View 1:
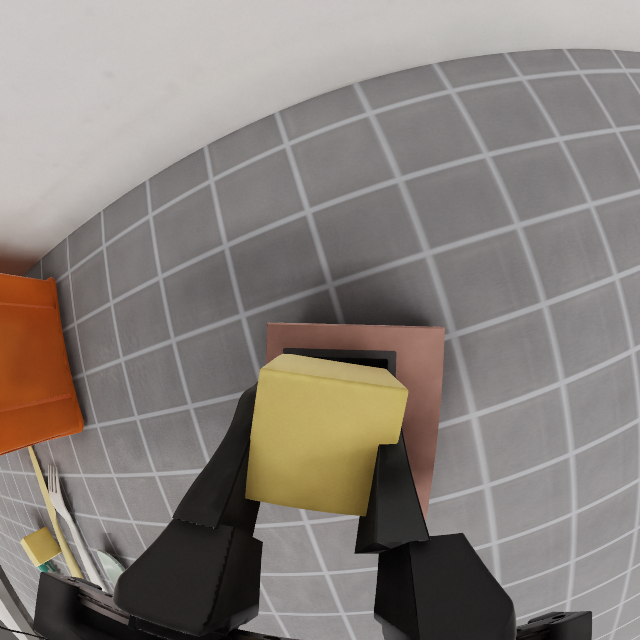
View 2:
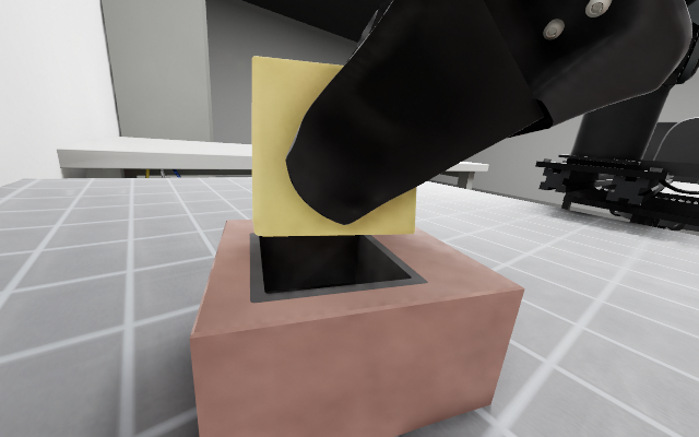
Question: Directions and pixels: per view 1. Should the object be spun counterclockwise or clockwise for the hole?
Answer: Counterclockwise
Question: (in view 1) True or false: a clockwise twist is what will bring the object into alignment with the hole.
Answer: False
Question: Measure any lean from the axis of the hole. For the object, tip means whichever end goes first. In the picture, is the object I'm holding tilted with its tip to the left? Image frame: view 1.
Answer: Yes
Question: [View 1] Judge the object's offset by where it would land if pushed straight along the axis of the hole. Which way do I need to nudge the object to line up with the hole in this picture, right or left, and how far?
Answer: Right, 1.6 mm
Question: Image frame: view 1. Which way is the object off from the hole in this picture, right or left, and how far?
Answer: Left, 1.6 mm
